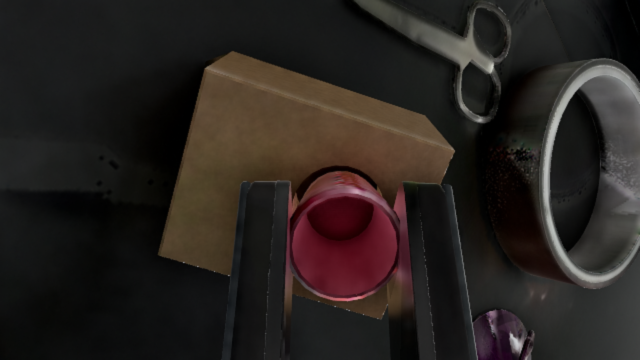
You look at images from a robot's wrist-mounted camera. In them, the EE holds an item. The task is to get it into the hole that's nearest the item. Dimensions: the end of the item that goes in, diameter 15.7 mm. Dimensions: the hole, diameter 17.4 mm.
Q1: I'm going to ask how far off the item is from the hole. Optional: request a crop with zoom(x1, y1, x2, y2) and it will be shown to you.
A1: zoom(170, 90, 430, 350)
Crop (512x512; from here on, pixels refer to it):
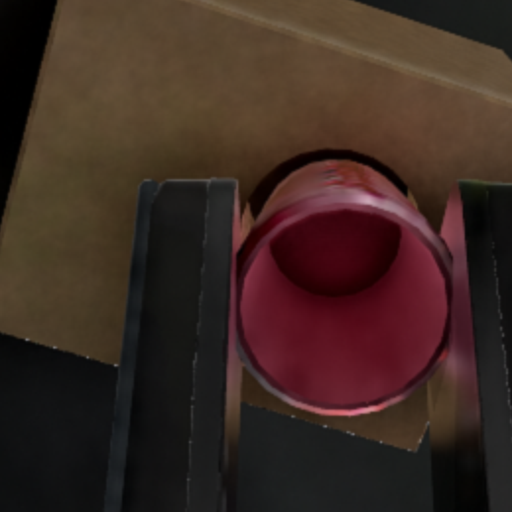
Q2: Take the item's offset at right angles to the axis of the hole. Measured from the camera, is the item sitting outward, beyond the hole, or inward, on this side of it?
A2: Inward
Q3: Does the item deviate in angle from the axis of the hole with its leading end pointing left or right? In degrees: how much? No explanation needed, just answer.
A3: 1 degree left
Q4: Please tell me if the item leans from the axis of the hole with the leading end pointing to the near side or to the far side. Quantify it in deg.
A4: 6 degrees to the far side
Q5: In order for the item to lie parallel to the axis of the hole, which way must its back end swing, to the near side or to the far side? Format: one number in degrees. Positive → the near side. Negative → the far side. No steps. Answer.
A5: -6
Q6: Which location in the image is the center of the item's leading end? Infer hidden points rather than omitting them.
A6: [334, 228]
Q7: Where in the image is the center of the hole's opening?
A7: [330, 234]
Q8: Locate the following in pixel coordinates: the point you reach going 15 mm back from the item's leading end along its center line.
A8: [341, 284]
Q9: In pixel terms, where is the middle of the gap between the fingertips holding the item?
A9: [339, 249]
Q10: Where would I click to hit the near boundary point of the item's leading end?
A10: [328, 155]
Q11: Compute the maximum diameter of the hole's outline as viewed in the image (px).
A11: 181
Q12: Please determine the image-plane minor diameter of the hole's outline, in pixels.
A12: 166
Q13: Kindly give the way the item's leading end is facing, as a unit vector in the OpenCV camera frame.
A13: [0.00, -0.24, 0.97]
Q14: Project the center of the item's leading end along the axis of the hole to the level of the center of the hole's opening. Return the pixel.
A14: [332, 207]
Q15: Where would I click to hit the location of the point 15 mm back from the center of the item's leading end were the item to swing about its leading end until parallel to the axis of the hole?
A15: [340, 302]
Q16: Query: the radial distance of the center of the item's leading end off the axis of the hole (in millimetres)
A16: 2.9
